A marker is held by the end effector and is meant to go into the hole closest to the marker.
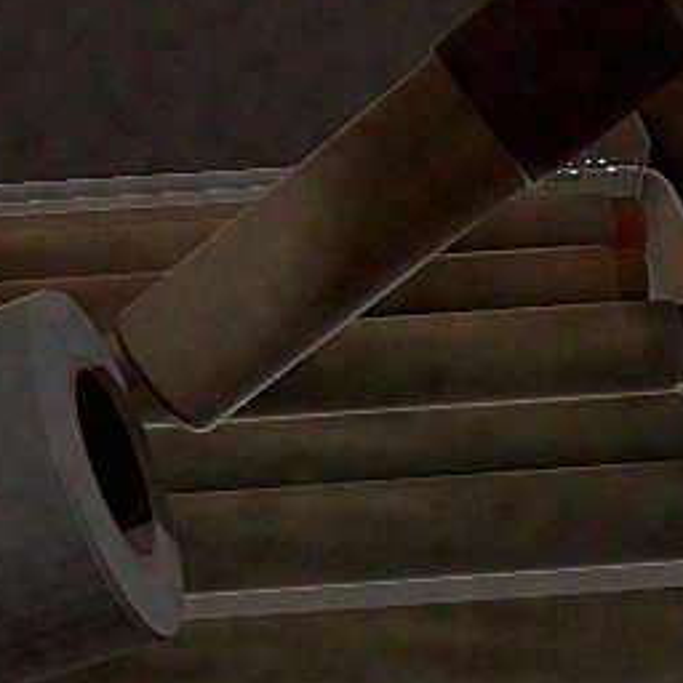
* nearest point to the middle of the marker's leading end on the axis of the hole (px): x=171, y=444
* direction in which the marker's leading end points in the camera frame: [-0.77, 0.58, 0.28]

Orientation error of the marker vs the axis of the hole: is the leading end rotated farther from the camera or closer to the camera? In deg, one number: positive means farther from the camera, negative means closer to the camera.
1
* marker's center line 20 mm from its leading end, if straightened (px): x=445, y=275
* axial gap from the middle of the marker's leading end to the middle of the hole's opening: 4.0 mm
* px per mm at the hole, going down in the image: 15.1
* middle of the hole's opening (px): x=116, y=463

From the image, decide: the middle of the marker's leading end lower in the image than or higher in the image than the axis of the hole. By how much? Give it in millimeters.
4.3 mm higher

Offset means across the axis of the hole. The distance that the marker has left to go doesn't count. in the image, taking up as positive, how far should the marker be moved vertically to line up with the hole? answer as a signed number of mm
-4.3 mm
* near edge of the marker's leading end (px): x=138, y=385
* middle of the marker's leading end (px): x=154, y=380

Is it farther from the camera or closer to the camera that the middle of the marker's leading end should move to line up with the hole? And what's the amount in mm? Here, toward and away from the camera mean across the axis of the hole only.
1.6 mm closer

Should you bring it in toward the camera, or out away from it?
In toward the camera

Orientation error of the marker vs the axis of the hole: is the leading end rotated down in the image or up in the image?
down
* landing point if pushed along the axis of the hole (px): x=99, y=400
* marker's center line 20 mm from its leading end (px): x=398, y=185
